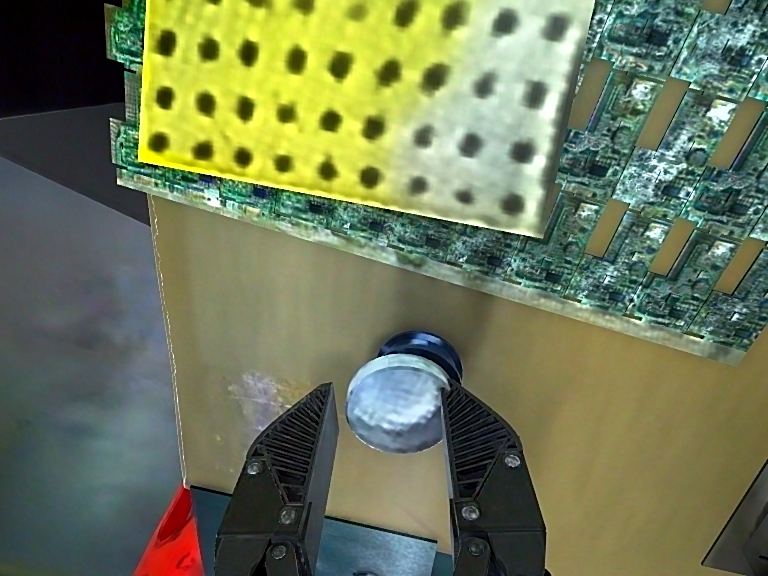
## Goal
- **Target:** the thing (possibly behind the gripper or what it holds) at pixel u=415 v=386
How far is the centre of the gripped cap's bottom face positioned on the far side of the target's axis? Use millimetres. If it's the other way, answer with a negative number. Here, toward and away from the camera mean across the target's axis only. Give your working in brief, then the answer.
Leading end at (401, 398), target at (415, 386)
Gap along the axis ≈ 9.1 mm
Pushed straight on, it lands at (404, 385)
Its miss has a component of 1.7 px to the far side
Scale that way ≈ 1.79 px/mm
Offset = 1.7 / 1.79 = 0.9 mm
Final answer: 0.9
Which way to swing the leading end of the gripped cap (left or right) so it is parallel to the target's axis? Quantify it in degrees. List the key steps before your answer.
Leading end at (401, 398)
10 mm back along its center line: (401, 414)
If it were straight, that would be at (397, 414)
The difference has a component of 4.0 px right
At about 2.46 px/mm, that's 4.0 / 2.46 = 1.6 mm
Its rear end leans asin(1.6 / 10) = 9° that way, so its leading end points left
Final answer: Right, 9°
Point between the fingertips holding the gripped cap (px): (401, 398)
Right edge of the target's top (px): (461, 397)
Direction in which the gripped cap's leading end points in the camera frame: [0.02, -0.44, 0.90]
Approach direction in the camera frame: [0.19, -0.44, 0.88]
